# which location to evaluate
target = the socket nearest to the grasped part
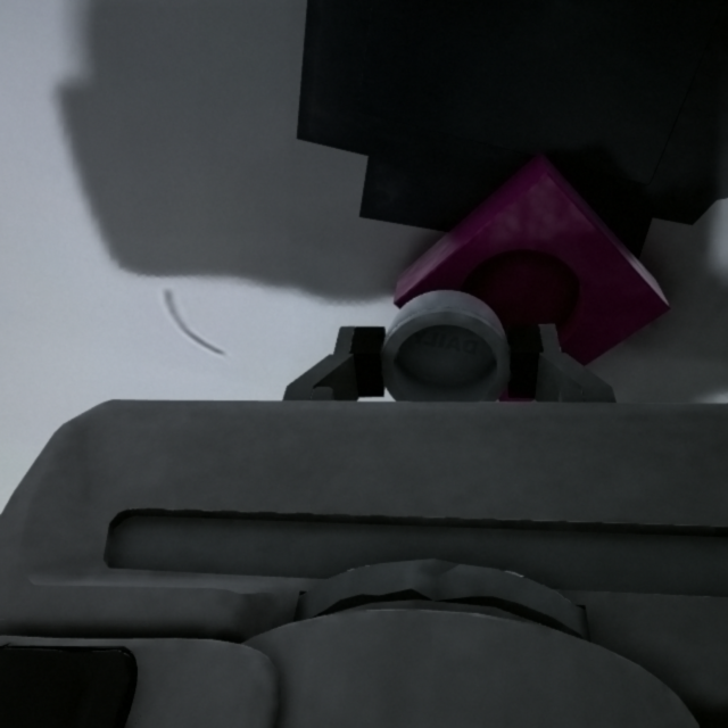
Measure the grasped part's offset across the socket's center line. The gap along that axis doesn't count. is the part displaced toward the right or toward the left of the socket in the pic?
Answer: toward the left
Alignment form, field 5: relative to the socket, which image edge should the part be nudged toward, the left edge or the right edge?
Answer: Right edge
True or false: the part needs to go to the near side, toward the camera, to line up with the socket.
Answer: True
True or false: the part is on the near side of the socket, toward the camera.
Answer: False
